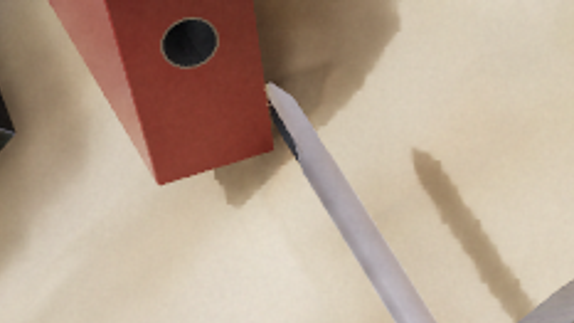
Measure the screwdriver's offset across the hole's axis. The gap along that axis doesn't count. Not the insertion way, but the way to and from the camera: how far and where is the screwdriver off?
4 mm too close to the camera
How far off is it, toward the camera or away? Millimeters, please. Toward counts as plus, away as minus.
+4 mm
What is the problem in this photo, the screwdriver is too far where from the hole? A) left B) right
B
